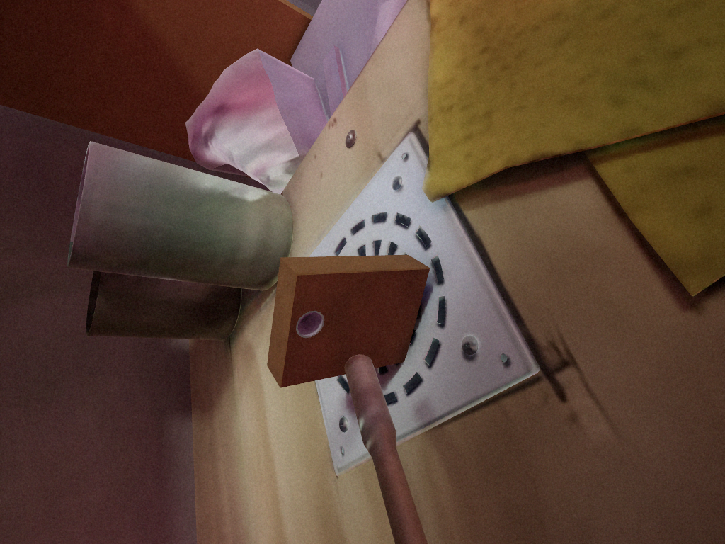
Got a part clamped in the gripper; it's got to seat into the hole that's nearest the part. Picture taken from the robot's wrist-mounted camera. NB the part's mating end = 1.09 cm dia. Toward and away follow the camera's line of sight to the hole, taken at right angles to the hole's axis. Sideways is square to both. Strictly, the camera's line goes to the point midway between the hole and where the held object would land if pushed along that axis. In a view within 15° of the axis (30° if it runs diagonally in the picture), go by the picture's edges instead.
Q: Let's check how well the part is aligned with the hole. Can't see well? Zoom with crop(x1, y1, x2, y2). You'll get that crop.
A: crop(250, 280, 420, 450)
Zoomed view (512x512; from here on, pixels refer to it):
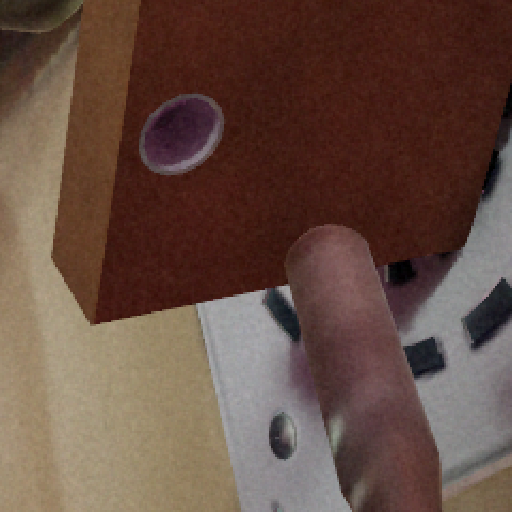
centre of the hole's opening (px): (182, 134)
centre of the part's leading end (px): (325, 253)
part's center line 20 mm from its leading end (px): (360, 373)
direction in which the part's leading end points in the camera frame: [-0.21, -0.50, 0.84]
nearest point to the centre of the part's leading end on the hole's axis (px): (279, 249)
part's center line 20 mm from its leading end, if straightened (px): (412, 352)
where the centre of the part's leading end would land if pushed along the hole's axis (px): (225, 141)
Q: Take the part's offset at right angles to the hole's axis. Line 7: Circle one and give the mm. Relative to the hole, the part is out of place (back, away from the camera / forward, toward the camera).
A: Back, away from the camera, 6 mm
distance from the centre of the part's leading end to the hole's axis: 8 mm
